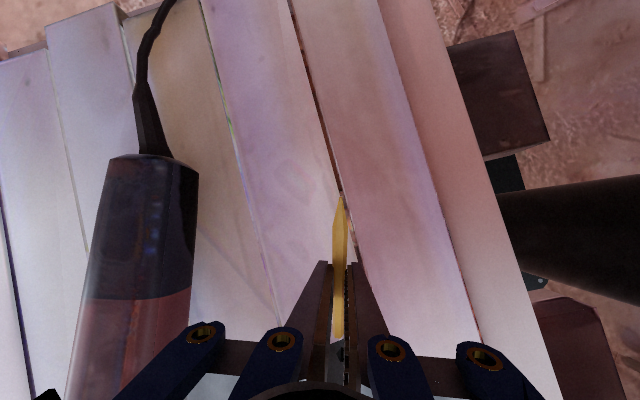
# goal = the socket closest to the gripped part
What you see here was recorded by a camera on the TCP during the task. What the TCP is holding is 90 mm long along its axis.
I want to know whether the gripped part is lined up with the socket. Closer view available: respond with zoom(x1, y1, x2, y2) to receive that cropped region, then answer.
zoom(270, 270, 380, 380)
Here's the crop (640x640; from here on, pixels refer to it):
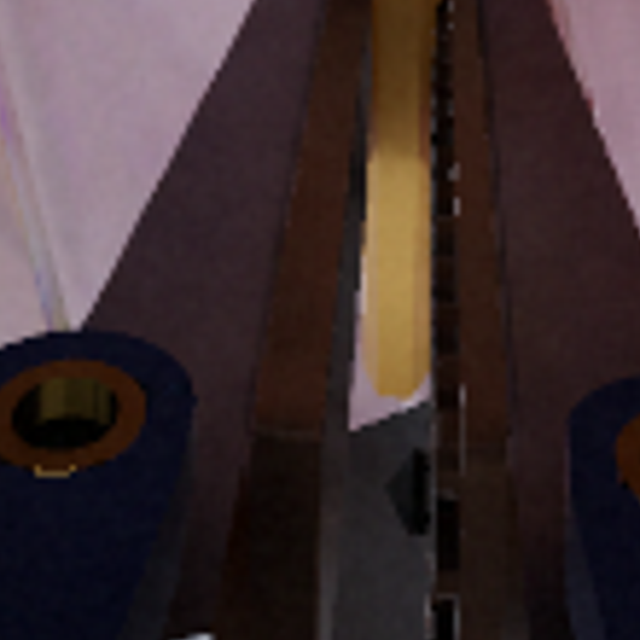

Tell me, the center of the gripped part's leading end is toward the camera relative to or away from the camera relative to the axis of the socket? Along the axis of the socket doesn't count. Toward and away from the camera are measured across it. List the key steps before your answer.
Leading end at [395, 369], socket at [435, 492]
Gap along the axis ≈ 11.4 mm
Pushed straight in, it lands at [393, 449]
Its miss has a component of 38.5 px away from the camera
Scale that way ≈ 9.7 px/mm
Offset = 38.5 / 9.7 = 4.0 mm
Final answer: away

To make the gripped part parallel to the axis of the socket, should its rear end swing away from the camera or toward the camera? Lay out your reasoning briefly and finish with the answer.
Leading end at [395, 369]
30 mm back along its center line: [399, 173]
If it were straight, that would be at [403, 132]
The difference has a component of 38.4 px toward the camera
At about 8.58 px/mm, that's 38.4 / 8.58 = 4.5 mm
Its rear end leans asin(4.5 / 30) = 9° that way, so its leading end points away from the camera
Final answer: away

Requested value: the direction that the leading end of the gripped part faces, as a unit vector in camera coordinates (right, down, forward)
[0.03, 0.86, 0.52]

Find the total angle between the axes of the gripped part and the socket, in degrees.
9 deg
